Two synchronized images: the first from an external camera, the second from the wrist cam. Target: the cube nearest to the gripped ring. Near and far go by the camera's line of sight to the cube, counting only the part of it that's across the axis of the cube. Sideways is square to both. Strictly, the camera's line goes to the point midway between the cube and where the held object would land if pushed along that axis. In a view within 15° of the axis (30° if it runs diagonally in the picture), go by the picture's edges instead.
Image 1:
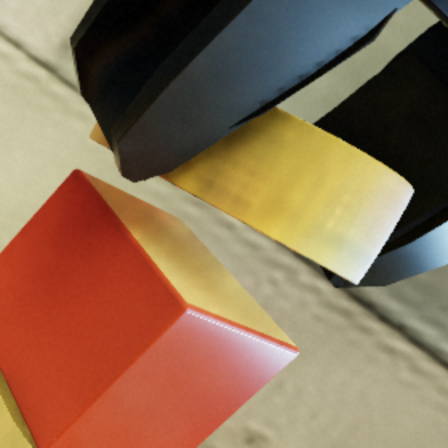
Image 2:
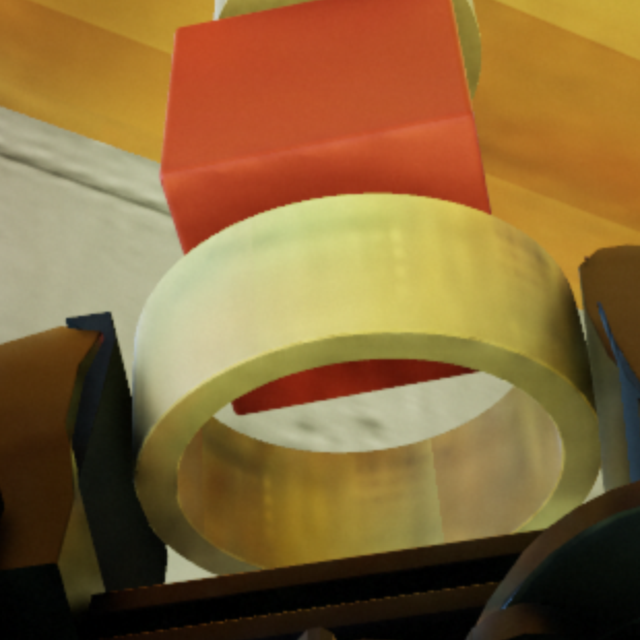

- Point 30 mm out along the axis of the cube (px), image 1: (330, 106)
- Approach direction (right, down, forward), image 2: [-0.05, -0.60, 0.79]
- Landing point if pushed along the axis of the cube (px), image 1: (173, 242)

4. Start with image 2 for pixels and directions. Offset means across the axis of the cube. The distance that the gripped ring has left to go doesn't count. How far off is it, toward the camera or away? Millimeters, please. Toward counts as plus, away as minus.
-2.2 mm

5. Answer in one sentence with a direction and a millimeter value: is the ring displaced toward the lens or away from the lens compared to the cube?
It is displaced 2.2 mm away from the lens.

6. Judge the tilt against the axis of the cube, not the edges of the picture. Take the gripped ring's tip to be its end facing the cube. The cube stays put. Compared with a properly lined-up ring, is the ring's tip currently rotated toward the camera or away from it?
The tip is rotated 15° toward the camera.

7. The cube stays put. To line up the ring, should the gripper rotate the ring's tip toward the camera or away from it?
Rotate the tip 15° away from the camera.
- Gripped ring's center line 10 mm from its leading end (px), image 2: (366, 434)
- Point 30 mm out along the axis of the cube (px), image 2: (357, 482)
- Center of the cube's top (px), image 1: (183, 254)
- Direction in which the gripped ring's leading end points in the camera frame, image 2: [-0.09, -0.79, 0.61]
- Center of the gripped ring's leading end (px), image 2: (358, 346)

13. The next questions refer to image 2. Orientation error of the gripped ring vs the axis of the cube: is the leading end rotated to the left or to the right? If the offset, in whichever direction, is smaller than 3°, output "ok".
ok

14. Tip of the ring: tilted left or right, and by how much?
Left by 2°
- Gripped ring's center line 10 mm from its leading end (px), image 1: (244, 148)
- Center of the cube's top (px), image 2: (347, 276)
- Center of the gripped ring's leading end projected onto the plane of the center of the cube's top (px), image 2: (355, 296)
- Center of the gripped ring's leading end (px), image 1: (210, 205)
